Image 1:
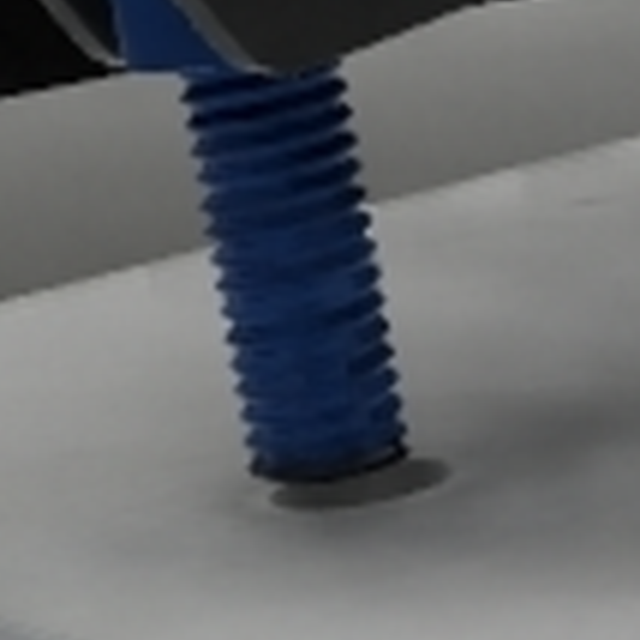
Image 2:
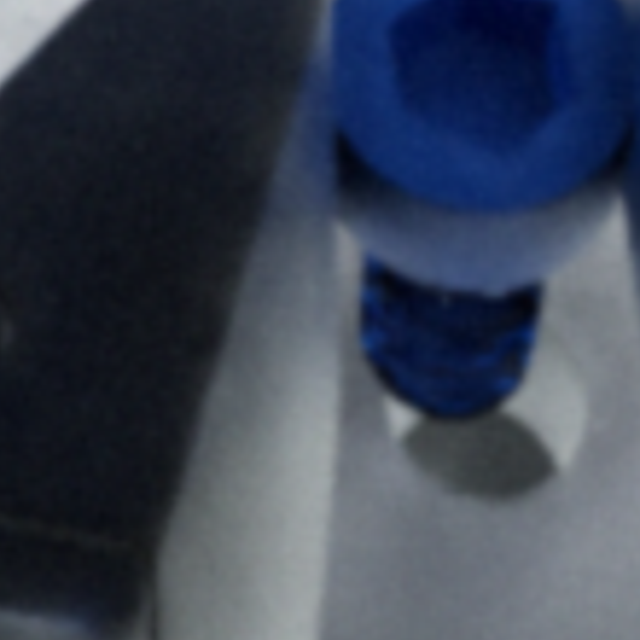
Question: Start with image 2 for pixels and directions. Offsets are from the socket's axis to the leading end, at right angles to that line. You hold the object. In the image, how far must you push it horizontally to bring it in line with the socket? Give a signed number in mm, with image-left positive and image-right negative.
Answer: -2.2 mm
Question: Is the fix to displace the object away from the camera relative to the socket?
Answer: No
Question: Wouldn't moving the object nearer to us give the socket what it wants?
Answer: Yes
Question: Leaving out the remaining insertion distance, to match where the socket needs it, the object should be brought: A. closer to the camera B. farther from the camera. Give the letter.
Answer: A
